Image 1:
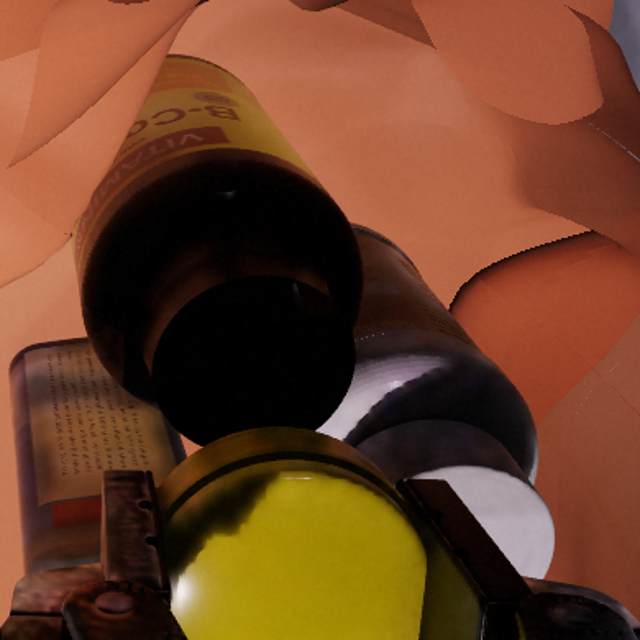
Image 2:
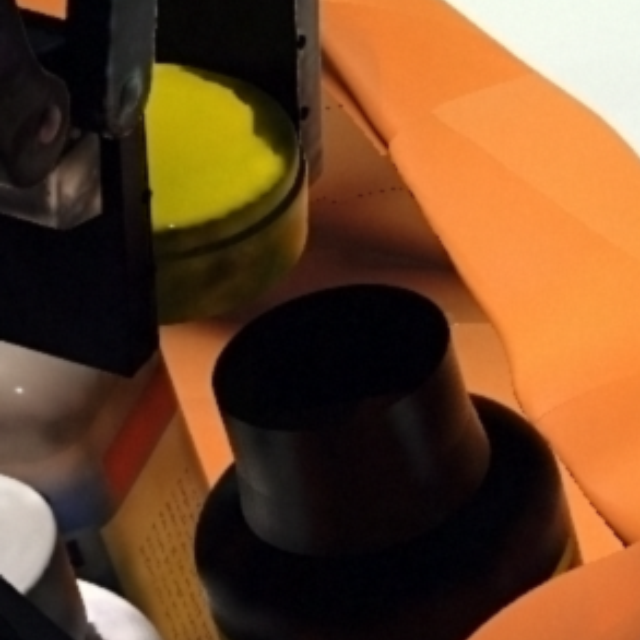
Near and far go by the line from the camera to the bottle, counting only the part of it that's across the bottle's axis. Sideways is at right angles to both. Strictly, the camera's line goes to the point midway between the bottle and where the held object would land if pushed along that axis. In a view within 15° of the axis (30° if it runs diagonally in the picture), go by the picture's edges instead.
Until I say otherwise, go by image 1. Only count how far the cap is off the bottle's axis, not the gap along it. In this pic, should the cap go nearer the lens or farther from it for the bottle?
Nearer
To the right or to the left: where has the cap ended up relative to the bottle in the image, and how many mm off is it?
To the left, 7 mm
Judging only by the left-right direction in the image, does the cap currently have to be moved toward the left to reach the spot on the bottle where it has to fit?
No
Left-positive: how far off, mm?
7 mm
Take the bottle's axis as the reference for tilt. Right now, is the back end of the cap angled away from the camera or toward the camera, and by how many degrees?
Toward the camera, 11 degrees
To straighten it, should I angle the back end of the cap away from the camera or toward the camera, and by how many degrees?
Away from the camera, 11 degrees
